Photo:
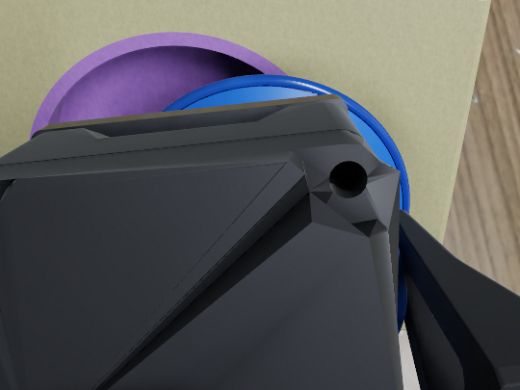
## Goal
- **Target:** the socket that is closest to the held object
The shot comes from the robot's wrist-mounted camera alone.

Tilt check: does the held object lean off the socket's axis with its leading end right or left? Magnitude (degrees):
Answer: 0°
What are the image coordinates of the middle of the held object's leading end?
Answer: (264, 209)
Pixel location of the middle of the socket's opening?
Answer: (182, 180)
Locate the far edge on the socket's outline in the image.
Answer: (178, 290)
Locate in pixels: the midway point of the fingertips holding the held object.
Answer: (264, 241)
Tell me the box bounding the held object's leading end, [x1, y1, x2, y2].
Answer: [118, 72, 407, 321]
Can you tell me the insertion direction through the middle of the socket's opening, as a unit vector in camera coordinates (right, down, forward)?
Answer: [-0.03, -0.51, 0.86]
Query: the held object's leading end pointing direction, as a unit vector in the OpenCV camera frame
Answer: [-0.04, -0.51, 0.86]
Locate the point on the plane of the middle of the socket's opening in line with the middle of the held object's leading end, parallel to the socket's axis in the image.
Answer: (263, 183)
